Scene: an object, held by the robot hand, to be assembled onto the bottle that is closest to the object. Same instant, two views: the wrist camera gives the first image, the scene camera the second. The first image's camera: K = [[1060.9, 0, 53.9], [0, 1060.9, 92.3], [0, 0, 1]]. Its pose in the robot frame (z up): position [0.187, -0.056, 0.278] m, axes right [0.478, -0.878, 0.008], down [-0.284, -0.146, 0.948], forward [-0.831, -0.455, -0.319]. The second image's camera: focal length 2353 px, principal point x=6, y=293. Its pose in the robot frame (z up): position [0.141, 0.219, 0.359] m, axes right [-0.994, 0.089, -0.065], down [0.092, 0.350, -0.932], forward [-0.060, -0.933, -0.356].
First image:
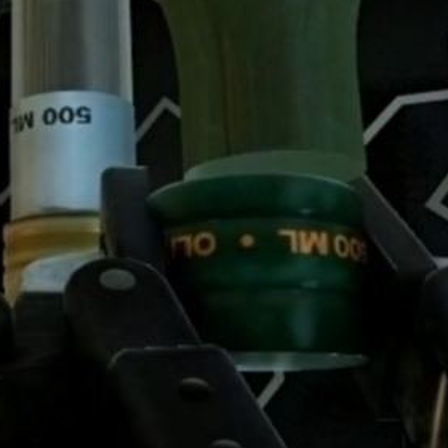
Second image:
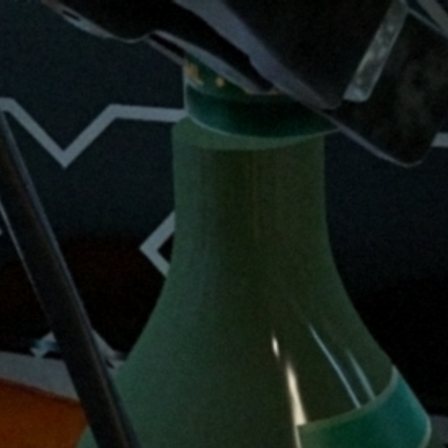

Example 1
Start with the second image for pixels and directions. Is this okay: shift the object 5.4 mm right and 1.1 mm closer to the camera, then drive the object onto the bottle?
Not yet. That move goes the wrong way. Move the object 5.4 mm left and 1.1 mm closer to the camera. Then guide it straight on.
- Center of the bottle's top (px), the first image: x=273, y=174
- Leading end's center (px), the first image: x=250, y=197
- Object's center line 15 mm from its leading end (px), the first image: x=256, y=302
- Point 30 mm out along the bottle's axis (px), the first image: x=290, y=396
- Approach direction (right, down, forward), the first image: [-0.01, -0.95, 0.32]
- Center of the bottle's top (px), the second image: x=247, y=127
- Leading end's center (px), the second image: x=279, y=111
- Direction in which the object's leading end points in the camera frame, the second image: [0.06, 0.93, 0.37]
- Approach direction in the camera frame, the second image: [0.06, 0.93, 0.36]
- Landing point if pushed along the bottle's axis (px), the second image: x=279, y=124
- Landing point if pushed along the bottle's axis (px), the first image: x=249, y=182
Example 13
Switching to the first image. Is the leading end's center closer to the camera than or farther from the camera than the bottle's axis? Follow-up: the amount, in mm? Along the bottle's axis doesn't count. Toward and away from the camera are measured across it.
4.3 mm farther
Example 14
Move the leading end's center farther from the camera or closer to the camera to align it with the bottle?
Closer
